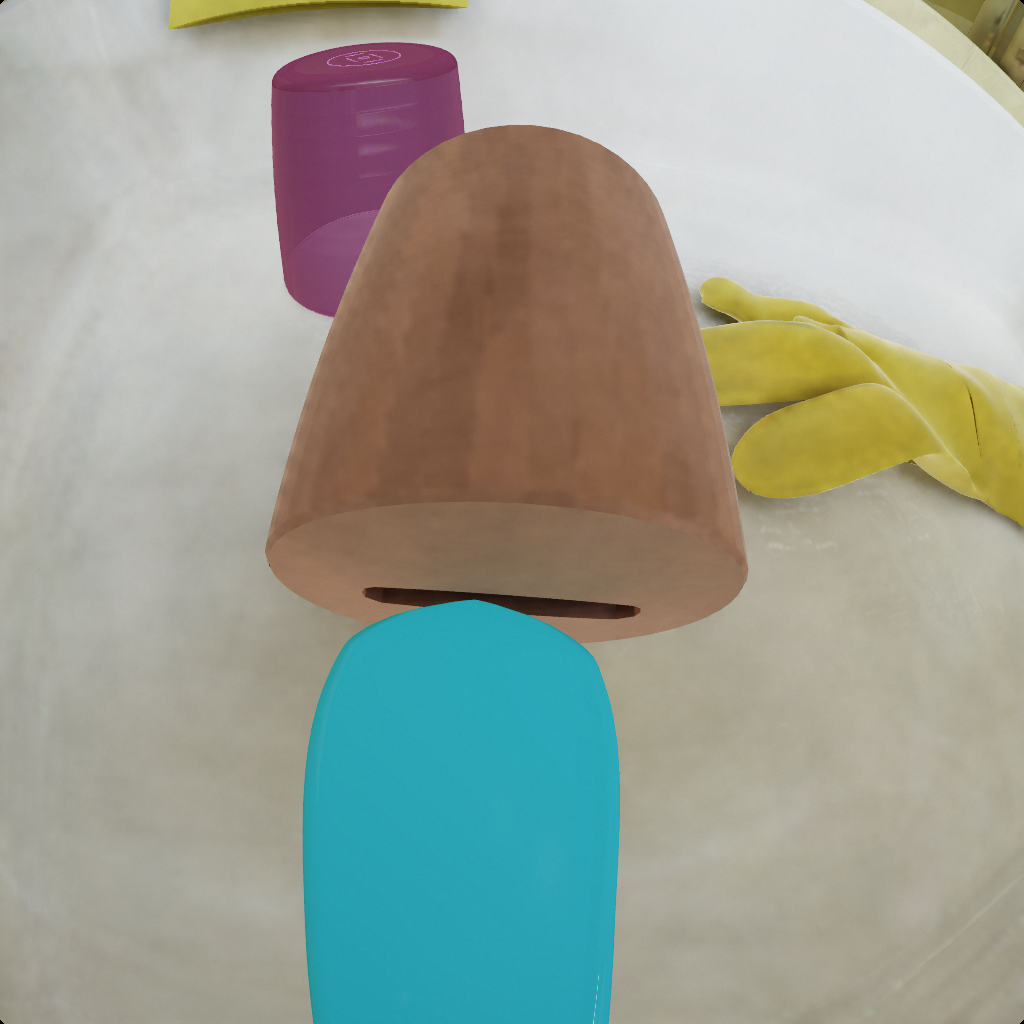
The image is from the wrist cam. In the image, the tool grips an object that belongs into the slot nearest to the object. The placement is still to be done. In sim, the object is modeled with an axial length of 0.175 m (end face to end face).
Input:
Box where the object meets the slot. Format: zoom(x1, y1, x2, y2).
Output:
zoom(110, 434, 700, 1024)
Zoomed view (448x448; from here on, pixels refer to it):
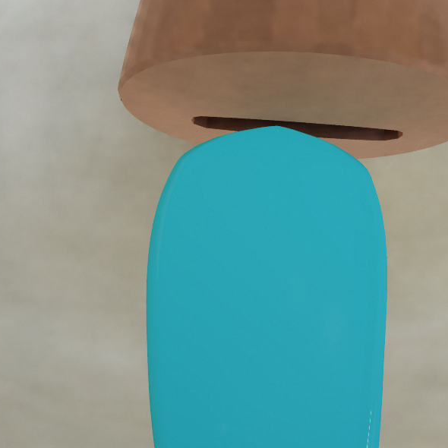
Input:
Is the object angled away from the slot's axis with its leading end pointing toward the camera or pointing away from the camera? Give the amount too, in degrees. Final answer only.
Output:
16° away
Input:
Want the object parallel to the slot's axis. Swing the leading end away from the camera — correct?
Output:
no
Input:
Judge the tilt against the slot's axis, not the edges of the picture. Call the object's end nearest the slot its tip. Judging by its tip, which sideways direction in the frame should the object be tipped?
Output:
Right
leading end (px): (274, 134)
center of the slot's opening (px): (299, 129)
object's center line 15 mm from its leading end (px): (271, 253)
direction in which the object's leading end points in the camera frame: [-0.01, -0.76, 0.65]
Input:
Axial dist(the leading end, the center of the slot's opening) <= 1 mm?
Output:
yes
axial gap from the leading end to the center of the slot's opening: 0.9 mm
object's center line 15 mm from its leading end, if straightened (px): (267, 255)
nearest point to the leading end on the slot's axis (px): (299, 136)
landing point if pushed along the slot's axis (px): (275, 127)
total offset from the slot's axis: 3.1 mm
